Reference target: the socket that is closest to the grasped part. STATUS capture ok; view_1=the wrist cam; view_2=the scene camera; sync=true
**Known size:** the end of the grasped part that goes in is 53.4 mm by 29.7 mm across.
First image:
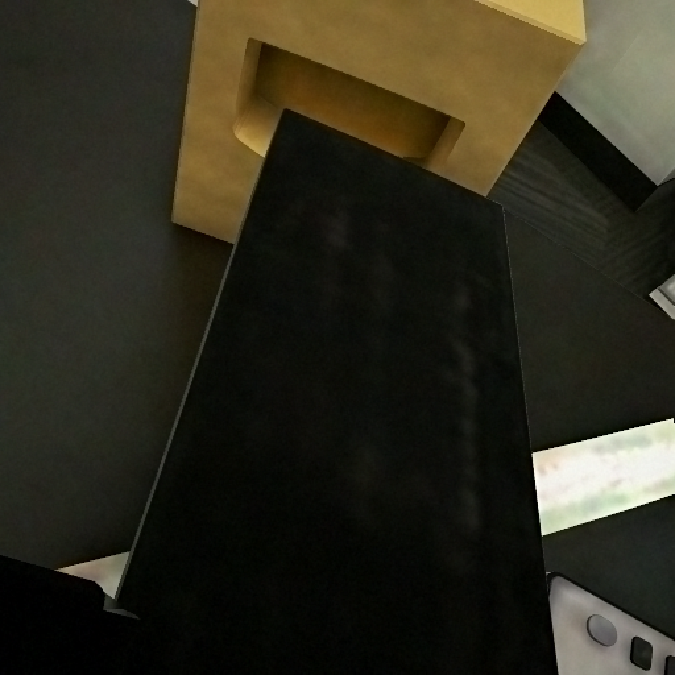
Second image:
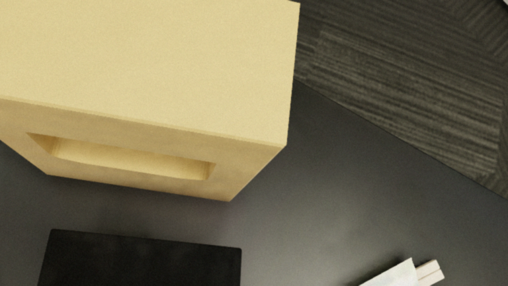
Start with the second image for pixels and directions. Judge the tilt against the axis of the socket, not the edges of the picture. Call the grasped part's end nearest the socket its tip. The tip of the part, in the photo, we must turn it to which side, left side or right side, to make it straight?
right

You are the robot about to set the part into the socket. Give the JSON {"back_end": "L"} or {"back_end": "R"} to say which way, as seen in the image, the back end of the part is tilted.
{"back_end": "R"}

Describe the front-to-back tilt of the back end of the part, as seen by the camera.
Leaning toward the camera

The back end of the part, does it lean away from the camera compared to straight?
No

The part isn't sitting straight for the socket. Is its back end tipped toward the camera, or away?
Toward

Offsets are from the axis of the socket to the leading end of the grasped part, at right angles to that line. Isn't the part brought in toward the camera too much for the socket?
Yes

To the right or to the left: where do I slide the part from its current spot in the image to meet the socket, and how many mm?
To the left, 12 mm

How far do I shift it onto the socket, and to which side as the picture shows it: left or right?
12 mm to the left

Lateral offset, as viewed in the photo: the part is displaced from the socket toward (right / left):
Right
